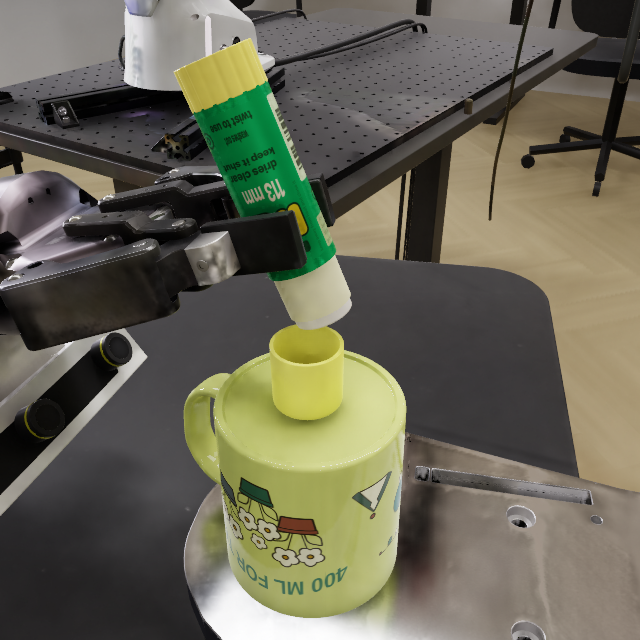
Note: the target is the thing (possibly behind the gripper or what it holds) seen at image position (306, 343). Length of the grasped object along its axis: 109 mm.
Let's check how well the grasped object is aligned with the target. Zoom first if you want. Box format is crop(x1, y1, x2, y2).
crop(130, 40, 500, 410)
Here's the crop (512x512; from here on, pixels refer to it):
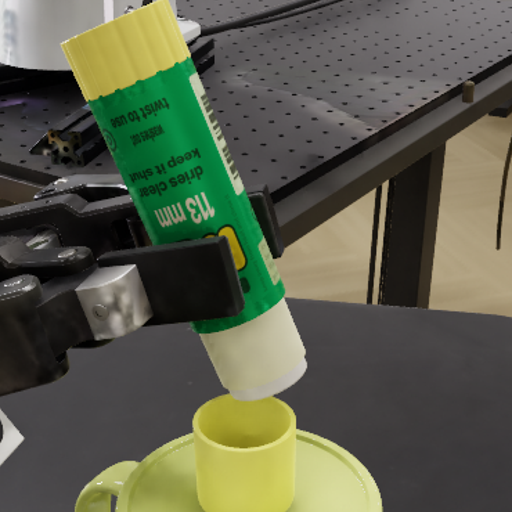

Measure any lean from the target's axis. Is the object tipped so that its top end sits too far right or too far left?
left

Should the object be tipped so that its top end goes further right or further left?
right

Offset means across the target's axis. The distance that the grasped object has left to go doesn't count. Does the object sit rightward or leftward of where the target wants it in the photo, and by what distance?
Rightward, 8 mm

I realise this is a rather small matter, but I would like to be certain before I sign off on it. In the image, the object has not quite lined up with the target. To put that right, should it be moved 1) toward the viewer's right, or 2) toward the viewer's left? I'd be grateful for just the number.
2

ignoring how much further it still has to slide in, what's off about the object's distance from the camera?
it's too far

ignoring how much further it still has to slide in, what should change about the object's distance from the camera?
make it closer

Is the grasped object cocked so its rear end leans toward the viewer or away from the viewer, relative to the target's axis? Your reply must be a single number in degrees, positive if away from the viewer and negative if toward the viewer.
9

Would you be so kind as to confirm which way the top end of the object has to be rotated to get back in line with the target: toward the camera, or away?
Toward
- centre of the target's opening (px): (244, 420)
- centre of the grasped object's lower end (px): (269, 380)
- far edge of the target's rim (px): (244, 394)
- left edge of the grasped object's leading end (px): (231, 394)
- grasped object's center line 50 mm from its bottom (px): (204, 229)
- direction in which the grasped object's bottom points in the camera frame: [0.37, 0.85, 0.38]
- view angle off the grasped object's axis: 68°
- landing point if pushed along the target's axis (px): (269, 402)
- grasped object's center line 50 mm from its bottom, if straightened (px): (268, 226)
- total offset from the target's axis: 12 mm
